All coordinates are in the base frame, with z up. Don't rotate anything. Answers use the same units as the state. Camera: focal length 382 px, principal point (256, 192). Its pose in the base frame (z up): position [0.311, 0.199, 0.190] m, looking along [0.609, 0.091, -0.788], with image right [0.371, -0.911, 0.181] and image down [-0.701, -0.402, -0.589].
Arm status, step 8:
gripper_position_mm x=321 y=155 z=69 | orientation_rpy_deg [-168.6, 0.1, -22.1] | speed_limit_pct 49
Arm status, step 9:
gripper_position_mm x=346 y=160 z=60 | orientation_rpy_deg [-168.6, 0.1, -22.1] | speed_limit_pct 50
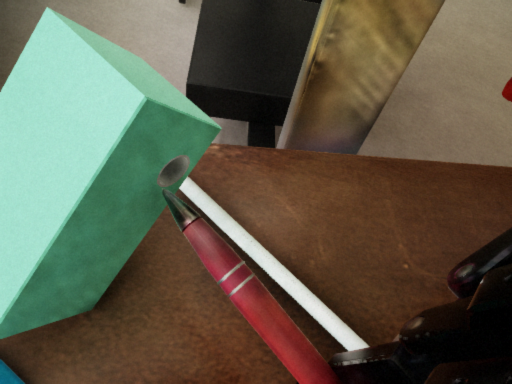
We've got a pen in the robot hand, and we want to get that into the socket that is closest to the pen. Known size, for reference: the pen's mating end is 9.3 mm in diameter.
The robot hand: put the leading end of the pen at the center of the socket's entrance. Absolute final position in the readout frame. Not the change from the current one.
x=351 y=158 z=65
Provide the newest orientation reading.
[-168.6, 0.1, -22.1]
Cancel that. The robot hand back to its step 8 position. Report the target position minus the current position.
x=-25 y=-5 z=9
